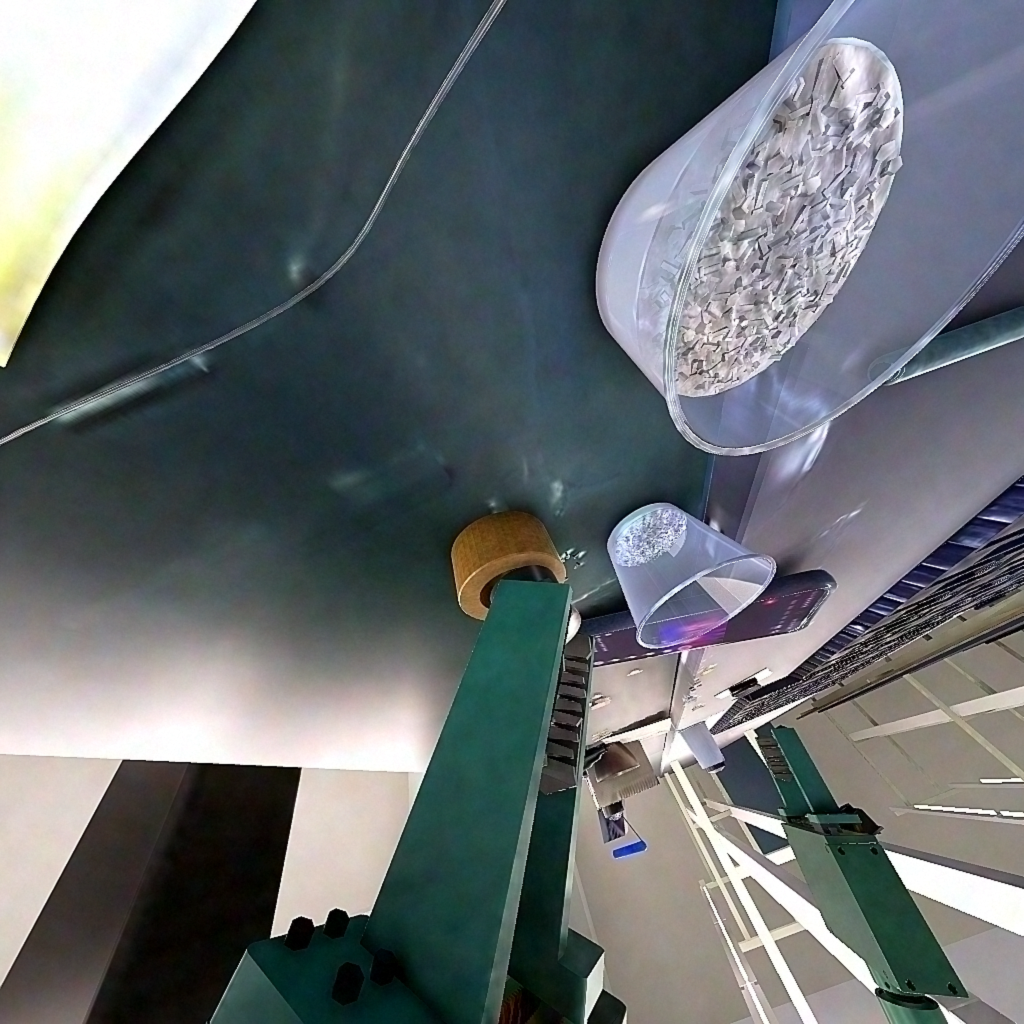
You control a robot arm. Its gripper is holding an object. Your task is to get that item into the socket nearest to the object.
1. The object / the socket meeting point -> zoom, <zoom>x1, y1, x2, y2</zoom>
<zoom>440, 530, 580, 670</zoom>
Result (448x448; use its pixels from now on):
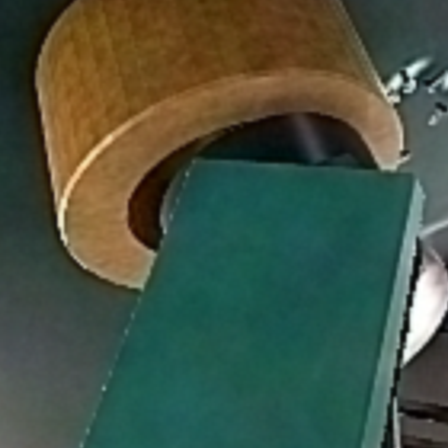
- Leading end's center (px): (265, 187)
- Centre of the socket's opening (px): (238, 193)
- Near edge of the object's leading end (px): (243, 118)
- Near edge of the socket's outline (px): (215, 130)
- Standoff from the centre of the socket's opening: 2.2 mm
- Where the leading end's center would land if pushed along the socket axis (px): (260, 173)
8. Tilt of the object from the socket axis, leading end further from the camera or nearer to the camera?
Further
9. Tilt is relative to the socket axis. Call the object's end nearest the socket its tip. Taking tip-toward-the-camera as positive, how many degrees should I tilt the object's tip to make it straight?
5.1 degrees
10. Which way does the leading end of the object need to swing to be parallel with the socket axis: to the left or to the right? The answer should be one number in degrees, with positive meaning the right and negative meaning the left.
2.8
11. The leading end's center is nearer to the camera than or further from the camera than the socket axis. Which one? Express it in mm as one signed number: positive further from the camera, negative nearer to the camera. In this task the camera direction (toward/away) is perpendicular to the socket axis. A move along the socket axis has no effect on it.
-2.8
